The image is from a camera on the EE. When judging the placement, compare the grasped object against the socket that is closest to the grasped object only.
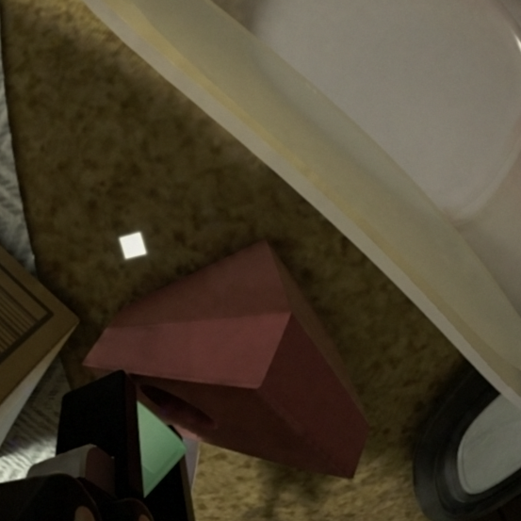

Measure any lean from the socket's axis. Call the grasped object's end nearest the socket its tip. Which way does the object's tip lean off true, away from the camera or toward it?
Toward
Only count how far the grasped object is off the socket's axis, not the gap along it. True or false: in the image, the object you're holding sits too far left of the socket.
True
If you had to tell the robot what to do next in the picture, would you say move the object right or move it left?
I'd say move it right.
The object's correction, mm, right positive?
3.3 mm
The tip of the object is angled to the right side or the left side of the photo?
It is angled to the right side.
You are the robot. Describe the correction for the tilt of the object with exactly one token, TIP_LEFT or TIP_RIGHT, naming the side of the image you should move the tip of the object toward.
TIP_LEFT
